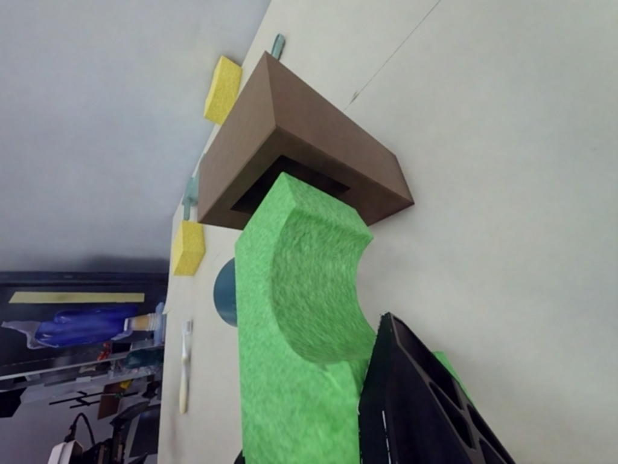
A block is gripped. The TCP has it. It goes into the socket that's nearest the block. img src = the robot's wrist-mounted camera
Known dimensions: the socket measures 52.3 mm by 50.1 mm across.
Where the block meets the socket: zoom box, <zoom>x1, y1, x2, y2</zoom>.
<zoom>0, 50, 370, 420</zoom>
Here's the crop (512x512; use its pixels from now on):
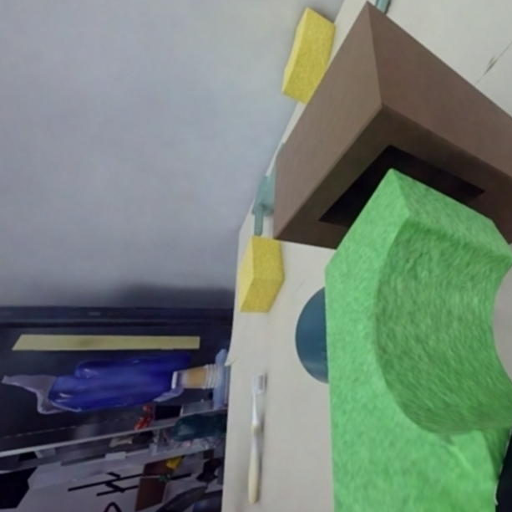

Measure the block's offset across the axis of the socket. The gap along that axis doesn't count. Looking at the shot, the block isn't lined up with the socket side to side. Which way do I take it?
Left

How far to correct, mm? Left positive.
0.7 mm

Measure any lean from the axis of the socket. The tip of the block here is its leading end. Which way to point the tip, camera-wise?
Toward the camera.

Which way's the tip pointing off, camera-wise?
Away from the camera.

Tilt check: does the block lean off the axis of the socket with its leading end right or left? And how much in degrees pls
left, 6 deg

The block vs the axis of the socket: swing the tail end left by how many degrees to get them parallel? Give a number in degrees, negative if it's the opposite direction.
6
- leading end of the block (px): [409, 242]
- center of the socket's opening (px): [402, 205]
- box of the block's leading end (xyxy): [323, 166, 492, 291]
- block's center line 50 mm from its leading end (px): [446, 360]
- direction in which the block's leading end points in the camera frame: [-0.25, -0.70, 0.66]
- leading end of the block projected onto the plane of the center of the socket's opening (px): [403, 205]
